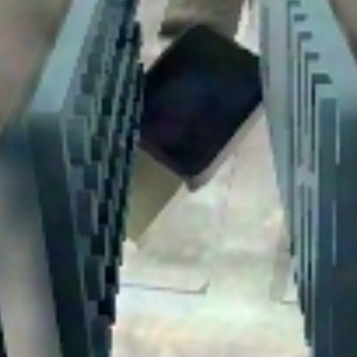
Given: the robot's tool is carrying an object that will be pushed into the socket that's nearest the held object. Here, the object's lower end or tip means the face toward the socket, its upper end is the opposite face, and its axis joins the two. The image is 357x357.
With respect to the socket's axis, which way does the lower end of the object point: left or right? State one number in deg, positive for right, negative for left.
-2

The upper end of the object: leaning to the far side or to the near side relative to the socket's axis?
Near side

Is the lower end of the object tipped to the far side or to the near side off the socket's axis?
Far side

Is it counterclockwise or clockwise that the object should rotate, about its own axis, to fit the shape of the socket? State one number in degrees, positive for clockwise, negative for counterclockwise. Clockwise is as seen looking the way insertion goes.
-28

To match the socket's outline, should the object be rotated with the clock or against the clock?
against

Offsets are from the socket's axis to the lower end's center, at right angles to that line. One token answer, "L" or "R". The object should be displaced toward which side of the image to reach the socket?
L

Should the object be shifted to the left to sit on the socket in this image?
Yes
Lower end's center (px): (173, 145)
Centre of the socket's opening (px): (161, 173)
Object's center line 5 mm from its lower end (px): (170, 130)
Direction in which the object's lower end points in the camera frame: [0.06, 0.32, 0.95]
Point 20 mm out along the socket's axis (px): (131, 77)
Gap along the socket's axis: 0.0060 m
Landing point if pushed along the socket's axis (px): (180, 171)
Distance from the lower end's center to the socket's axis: 0.0026 m
